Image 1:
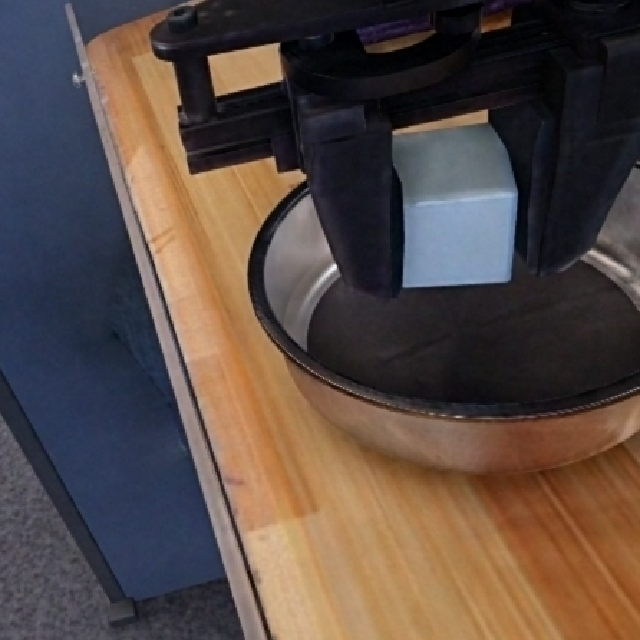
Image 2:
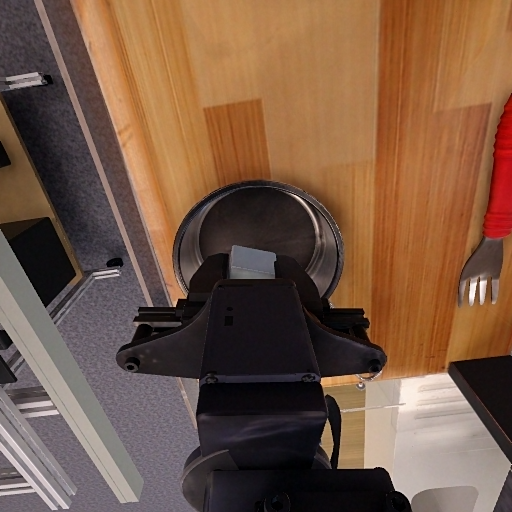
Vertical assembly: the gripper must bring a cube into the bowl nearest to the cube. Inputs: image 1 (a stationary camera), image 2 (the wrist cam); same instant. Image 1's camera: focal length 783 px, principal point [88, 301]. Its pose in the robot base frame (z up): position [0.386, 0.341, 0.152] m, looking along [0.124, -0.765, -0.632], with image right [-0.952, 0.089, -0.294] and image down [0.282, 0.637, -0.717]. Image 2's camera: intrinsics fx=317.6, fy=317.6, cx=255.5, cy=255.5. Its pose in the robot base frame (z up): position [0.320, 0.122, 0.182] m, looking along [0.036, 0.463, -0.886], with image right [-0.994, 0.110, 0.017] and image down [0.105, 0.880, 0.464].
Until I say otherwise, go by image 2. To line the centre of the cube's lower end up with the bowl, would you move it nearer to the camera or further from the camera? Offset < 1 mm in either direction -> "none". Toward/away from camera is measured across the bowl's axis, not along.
none
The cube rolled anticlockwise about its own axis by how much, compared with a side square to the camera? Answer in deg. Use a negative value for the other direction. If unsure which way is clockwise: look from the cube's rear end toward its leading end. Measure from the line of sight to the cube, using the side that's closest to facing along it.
-13
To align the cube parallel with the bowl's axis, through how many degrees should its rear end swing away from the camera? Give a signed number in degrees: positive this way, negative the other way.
-1
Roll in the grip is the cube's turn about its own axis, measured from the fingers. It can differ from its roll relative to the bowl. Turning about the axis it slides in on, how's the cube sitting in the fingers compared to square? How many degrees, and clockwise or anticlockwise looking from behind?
11 degrees clockwise
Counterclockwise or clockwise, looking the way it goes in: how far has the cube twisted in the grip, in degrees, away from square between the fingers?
clockwise, 11 degrees
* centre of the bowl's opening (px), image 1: [464, 246]
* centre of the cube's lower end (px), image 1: [442, 248]
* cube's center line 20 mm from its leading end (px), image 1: [442, 174]
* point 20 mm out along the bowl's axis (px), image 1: [465, 171]
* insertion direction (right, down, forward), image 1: [0.29, 0.72, 0.63]
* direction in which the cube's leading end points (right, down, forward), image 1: [0.29, 0.71, 0.65]
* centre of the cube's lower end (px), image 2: [249, 267]
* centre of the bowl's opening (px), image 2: [258, 265]
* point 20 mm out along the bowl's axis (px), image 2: [259, 285]
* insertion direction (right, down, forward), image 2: [-0.02, -0.46, 0.89]
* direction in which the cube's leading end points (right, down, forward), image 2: [-0.03, -0.48, 0.88]
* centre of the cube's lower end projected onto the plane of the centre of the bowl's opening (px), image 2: [249, 266]
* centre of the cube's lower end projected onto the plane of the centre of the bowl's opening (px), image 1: [442, 252]
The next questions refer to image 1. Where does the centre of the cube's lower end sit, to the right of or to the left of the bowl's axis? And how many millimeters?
left, 4 mm
